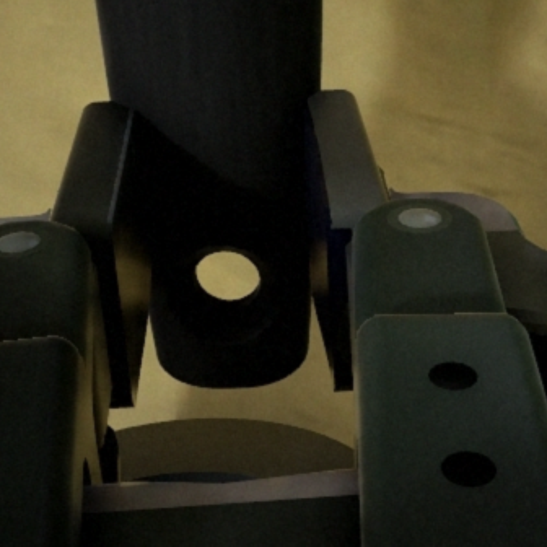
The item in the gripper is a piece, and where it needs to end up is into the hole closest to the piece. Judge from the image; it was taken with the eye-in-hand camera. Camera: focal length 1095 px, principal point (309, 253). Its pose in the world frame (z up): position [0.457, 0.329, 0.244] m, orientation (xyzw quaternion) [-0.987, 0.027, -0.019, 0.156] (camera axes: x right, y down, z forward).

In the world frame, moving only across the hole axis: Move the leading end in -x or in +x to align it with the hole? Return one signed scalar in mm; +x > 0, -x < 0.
-8.0
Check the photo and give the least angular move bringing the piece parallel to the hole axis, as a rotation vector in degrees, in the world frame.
[-5, 0, 0]
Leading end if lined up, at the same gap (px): (176, 375)
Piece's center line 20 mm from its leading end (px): (225, 238)
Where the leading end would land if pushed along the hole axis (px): (241, 504)
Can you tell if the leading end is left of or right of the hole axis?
Right
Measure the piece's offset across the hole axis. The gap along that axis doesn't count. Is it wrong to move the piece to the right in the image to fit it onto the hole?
Yes
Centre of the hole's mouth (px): (186, 507)
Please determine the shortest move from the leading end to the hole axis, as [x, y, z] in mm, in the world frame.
[-8.0, 0.1, -0.1]
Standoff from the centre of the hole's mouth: 20.6 mm
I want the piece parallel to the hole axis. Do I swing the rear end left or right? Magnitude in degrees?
1° right
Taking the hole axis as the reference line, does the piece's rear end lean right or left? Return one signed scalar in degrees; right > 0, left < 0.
-1
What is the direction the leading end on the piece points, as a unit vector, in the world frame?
[0.00, -0.77, -0.64]
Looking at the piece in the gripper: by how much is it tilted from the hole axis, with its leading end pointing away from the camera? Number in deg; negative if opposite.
5
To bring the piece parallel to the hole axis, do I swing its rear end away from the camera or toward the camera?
Away
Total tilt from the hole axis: 5°
